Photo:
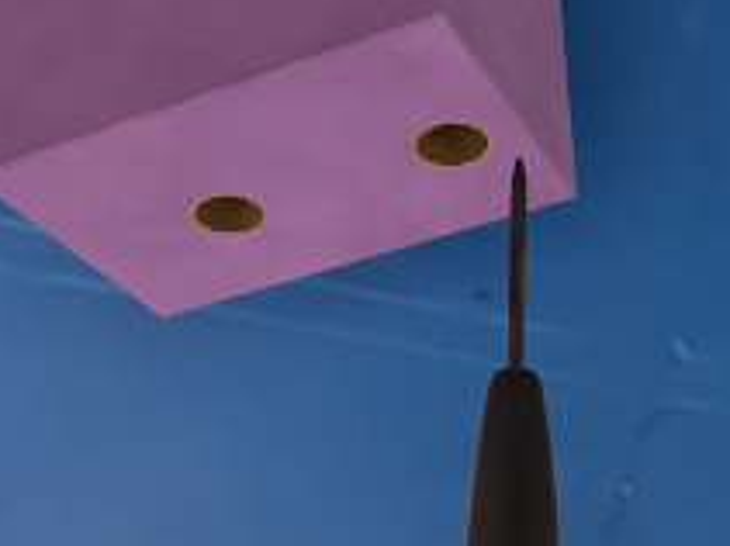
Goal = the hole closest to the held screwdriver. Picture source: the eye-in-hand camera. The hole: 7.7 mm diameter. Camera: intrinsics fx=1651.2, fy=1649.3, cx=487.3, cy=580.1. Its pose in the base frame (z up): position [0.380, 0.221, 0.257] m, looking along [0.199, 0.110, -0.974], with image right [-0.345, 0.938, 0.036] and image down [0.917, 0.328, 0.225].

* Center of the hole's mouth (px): (452,145)
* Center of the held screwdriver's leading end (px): (519,158)
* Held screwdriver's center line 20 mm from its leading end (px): (516,330)
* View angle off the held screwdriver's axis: 56 degrees
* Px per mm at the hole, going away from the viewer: 5.5
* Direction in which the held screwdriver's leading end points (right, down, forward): [0.02, -0.94, 0.33]
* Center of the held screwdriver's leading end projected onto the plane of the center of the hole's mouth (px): (517,127)
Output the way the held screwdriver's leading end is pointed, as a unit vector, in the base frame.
[-0.81, -0.25, -0.54]
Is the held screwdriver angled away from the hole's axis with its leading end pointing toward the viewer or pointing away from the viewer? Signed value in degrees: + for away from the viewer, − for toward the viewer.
0
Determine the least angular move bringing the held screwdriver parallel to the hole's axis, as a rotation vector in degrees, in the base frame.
[-2, -1, 4]
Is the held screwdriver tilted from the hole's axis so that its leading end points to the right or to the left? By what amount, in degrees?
5 degrees right
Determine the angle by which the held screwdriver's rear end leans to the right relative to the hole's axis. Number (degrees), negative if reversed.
-5
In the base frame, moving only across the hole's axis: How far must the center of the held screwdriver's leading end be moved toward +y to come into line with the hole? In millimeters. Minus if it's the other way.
-5.8
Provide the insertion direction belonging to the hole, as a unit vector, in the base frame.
[-0.78, -0.33, -0.54]
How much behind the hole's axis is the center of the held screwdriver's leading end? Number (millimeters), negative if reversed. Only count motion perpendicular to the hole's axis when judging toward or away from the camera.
-2.3
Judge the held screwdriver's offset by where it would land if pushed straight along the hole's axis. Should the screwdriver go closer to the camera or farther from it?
Farther
